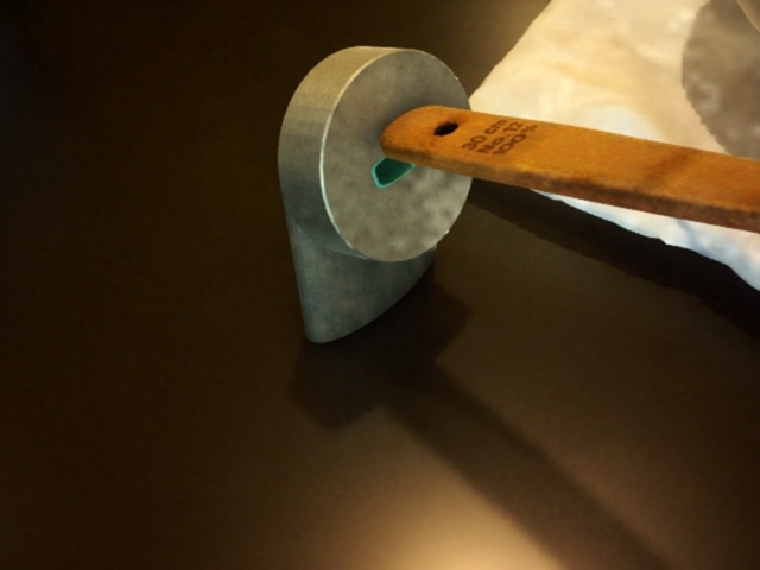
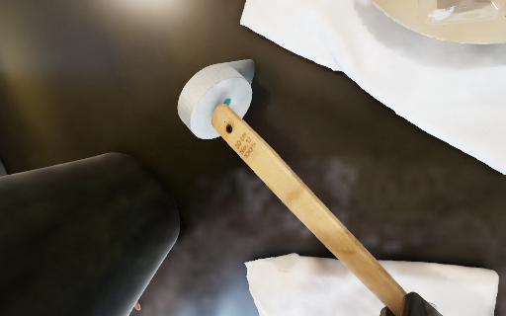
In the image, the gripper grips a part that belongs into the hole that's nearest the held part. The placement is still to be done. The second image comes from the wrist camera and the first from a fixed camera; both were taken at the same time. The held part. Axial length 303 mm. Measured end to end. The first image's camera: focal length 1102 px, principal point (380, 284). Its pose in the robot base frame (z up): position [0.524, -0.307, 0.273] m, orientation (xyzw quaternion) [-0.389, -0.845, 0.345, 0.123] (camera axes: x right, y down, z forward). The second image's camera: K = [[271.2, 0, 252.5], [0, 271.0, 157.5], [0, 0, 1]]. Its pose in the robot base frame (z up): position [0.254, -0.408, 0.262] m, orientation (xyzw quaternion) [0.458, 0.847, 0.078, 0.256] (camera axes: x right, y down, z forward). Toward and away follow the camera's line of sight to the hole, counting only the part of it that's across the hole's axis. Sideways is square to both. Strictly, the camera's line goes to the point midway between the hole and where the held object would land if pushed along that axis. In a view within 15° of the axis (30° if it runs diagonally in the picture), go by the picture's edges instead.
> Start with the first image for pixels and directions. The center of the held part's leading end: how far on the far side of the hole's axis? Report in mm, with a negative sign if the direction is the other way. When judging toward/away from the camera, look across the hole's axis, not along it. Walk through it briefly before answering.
The first image: leading end at (398, 130), hole at (404, 158)
The second image: leading end at (216, 112), hole at (223, 110)
Let g be the gap along the axis, d the offset away from the first image's camera, and s the offset downward in the first image
s ≈ -7.7 mm
In the first image it looks -2.7 mm out along the axis: 0.7 g + 0.72 d + 0.01 s = -2.7
In the second image it looks 4.9 mm across the axis (down is positive): -0.99 d + 0.1 s = 4.9
Solving: g = 2.1 mm, d = -5.7 mm
So: -5.7
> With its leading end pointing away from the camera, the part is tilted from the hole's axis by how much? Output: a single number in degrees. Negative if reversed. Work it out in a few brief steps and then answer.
If it were straight, the part would be seen about 44° from end-on
It's seen about 43° from end-on
Its back end leans 44 - 43 = 1° closer to the camera, so its leading end points farther from the camera
So: +1
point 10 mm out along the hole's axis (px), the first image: (428, 162)
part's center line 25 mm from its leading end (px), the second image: (235, 132)
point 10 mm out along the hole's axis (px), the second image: (230, 117)
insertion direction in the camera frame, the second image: [-0.63, -0.66, 0.40]
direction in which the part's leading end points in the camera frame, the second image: [-0.64, -0.67, 0.37]
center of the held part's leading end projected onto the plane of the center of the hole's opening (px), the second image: (214, 110)
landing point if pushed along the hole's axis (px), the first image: (393, 129)
